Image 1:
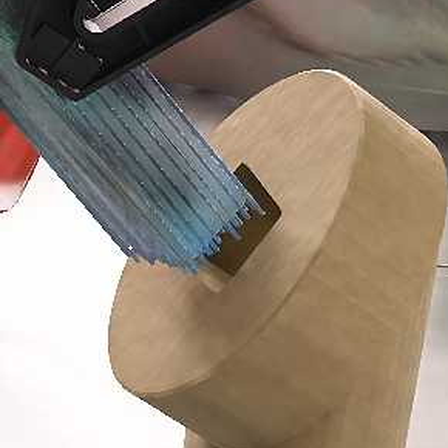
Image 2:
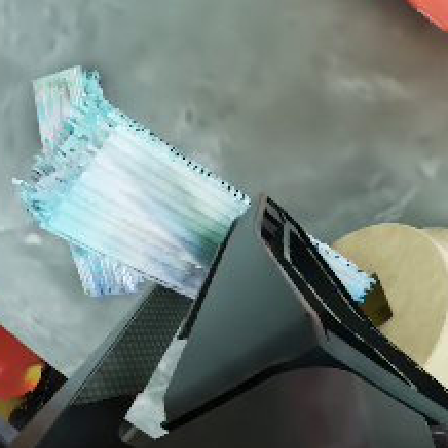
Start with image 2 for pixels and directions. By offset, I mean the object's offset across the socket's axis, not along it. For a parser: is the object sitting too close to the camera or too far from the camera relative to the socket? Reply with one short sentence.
It is too far from the camera.
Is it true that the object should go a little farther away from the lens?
No
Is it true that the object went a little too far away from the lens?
Yes
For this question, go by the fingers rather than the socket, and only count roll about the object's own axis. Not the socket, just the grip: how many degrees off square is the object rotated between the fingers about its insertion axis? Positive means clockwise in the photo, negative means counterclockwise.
-23°
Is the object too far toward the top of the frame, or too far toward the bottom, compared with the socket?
Too far toward the top
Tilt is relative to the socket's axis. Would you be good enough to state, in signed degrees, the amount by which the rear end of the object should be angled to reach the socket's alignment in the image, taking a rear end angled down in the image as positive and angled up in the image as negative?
-6°
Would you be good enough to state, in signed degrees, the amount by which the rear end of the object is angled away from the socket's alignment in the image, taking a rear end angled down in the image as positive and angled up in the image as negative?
+6°
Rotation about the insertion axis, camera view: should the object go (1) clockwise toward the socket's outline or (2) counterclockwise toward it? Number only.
1
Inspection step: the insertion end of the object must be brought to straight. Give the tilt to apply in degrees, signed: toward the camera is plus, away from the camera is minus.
13°
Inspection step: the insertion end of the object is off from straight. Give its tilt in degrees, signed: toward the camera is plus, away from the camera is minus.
-13°
